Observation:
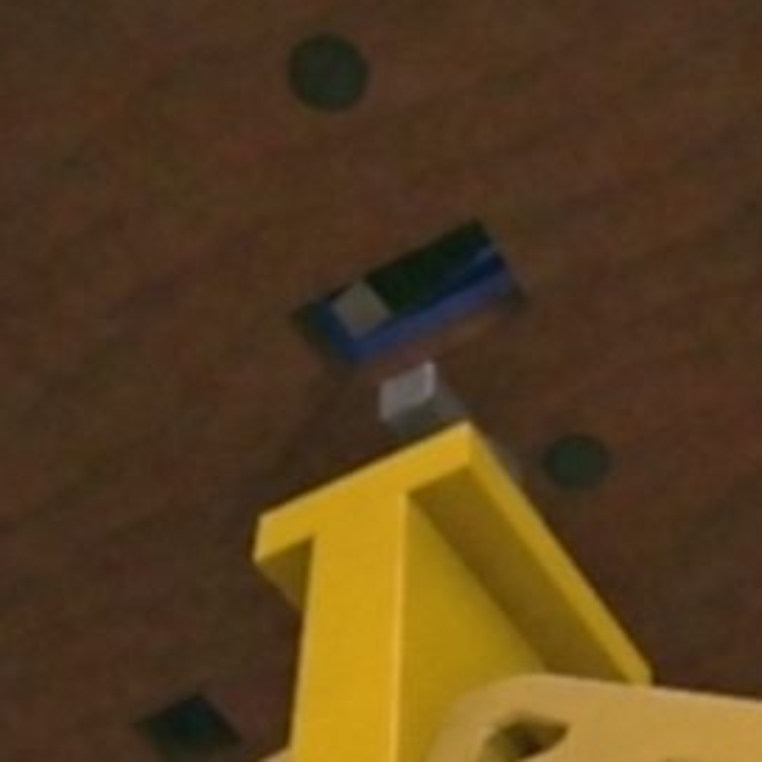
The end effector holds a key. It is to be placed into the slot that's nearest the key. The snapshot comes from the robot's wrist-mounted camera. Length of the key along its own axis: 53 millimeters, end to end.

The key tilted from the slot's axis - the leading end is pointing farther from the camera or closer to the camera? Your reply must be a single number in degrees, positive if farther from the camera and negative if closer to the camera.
-5
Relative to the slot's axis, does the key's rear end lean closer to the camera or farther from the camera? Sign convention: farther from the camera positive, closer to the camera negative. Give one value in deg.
5
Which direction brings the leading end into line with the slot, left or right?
Left
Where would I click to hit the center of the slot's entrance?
(409, 310)
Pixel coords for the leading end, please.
(465, 451)
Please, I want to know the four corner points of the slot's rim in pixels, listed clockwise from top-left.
(286, 315), (478, 219), (531, 306), (345, 397)
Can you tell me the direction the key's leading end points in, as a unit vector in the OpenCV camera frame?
[-0.12, -0.60, 0.79]
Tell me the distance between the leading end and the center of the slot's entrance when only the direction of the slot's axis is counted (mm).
21.9
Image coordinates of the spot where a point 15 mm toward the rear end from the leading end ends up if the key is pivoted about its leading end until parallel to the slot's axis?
(463, 583)
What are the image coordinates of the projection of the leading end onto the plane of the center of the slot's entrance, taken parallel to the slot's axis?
(466, 308)
